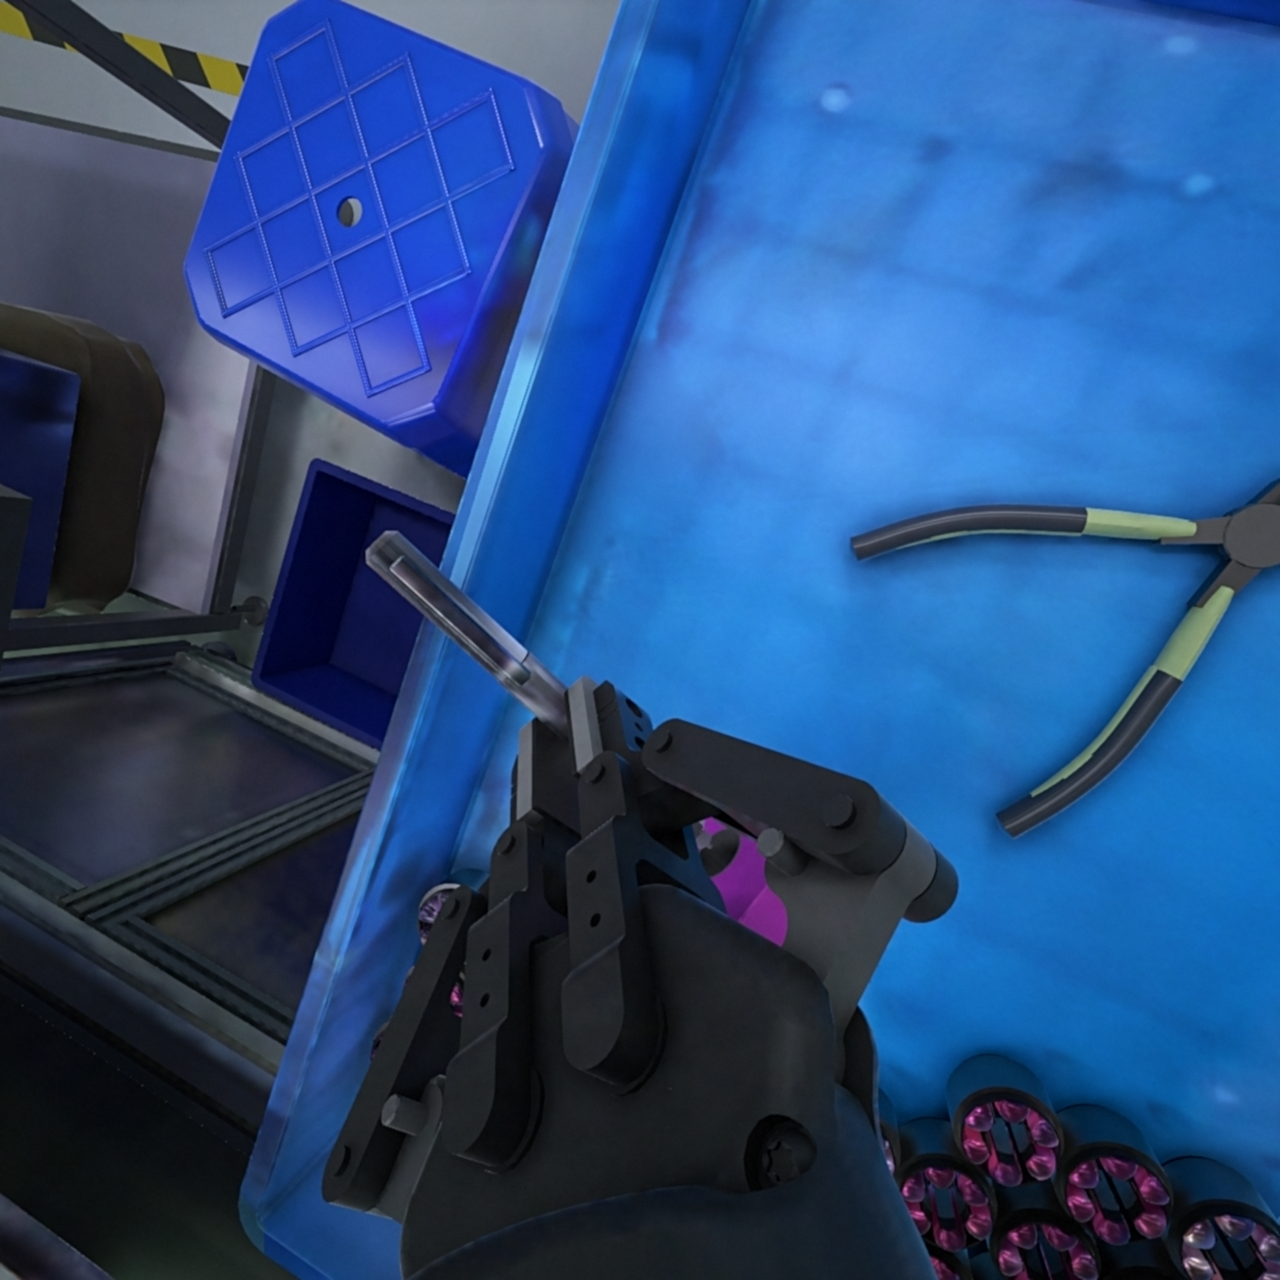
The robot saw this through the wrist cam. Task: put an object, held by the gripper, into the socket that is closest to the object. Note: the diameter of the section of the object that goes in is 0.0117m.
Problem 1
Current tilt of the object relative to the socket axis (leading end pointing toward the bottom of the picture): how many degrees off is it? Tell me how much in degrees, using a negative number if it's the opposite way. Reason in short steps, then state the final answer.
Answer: Leading end at [712, 847]
50 mm back along its center line: [597, 743]
If it were straight, that would be at [597, 741]
The difference has a component of 1.7 px toward the bottom of the picture
At about 3.59 px/mm, that's 1.7 / 3.59 = 0.5 mm
Its tail end leans asin(0.5 / 50) = 1° that way, so its leading end points toward the top of the picture
Answer: -1
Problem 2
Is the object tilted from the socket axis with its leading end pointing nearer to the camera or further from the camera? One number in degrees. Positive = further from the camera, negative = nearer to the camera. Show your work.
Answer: Leading end at [712, 847]
50 mm back along its center line: [597, 743]
If it were straight, that would be at [597, 741]
The difference has a component of 0.5 px nearer to the camera
At about 1.22 px/mm, that's 0.5 / 1.22 = 0.4 mm
Its tail end leans asin(0.4 / 50) = 0° that way
Answer: 0
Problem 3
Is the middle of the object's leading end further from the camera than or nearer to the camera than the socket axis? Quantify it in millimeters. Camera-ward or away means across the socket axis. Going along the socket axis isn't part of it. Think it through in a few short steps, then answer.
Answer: Leading end at [712, 847], socket at [717, 852]
Gap along the axis ≈ 3.8 mm
Pushed straight in, it lands at [720, 855]
Its miss has a component of 3.7 px nearer to the camera
Scale that way ≈ 1.85 px/mm
Offset = 3.7 / 1.85 = 2.0 mm
Answer: 2.0 mm nearer
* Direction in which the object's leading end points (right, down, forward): [0.68, 0.67, 0.30]
